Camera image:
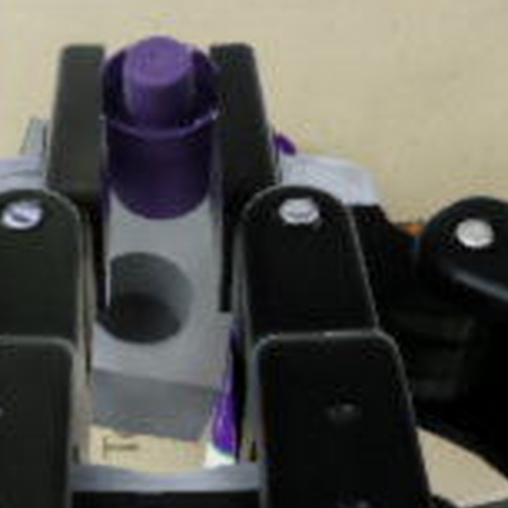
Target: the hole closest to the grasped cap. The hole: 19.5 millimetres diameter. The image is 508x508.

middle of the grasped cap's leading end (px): [161, 179]
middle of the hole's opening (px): [141, 297]
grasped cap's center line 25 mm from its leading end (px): [159, 77]
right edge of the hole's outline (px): [194, 305]
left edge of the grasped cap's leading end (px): [111, 174]
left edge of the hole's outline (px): [88, 287]
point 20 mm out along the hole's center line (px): [151, 243]
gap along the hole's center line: 31 mm
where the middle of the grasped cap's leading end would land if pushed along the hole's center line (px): [144, 271]
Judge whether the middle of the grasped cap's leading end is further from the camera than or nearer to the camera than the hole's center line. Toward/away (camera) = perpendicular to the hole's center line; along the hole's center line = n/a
further
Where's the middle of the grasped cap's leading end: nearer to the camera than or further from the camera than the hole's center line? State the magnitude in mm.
further, 6 mm
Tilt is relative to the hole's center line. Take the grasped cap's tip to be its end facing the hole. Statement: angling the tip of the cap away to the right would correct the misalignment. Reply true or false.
false
